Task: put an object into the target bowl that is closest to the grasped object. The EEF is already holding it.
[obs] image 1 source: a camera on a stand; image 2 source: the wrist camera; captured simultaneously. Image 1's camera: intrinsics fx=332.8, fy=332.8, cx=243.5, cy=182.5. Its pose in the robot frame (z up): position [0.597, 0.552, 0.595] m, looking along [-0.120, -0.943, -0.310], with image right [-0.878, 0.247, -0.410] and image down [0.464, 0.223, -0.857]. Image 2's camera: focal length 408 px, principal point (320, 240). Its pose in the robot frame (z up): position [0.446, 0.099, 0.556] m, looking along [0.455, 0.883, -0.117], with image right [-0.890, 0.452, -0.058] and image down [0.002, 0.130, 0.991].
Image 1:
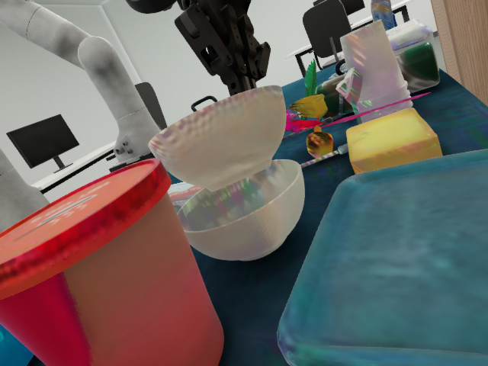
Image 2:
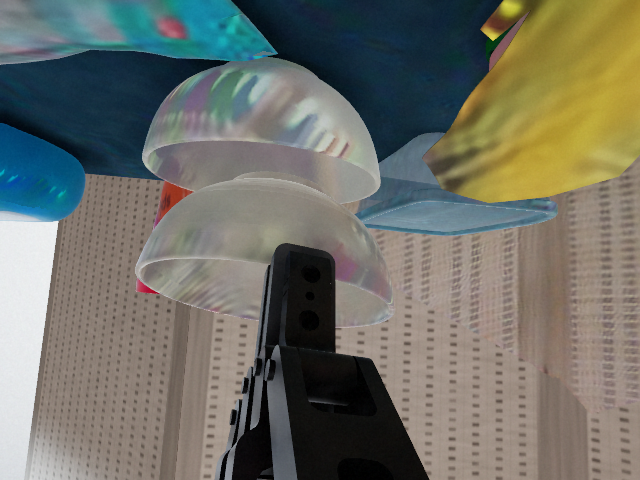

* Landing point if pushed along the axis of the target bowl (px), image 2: (285, 181)
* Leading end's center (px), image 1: (241, 179)
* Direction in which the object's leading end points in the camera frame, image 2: [0.14, -0.92, 0.38]
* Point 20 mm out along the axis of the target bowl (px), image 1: (225, 172)
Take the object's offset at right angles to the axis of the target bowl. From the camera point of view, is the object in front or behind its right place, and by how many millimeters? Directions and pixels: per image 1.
In front, 4.1 mm
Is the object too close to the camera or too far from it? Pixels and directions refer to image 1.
Too close
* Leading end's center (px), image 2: (284, 198)
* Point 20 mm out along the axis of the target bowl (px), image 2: (262, 217)
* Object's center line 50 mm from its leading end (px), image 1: (216, 126)
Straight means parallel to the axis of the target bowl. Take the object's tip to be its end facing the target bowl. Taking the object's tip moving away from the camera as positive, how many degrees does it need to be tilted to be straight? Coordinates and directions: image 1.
16°
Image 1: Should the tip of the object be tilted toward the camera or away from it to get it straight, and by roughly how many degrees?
Away from the camera, 16°
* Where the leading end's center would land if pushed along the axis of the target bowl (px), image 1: (245, 188)
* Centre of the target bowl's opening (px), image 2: (265, 180)
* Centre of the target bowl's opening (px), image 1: (235, 192)
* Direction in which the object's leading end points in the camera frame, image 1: [0.42, 0.91, 0.03]
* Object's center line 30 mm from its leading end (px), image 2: (274, 250)
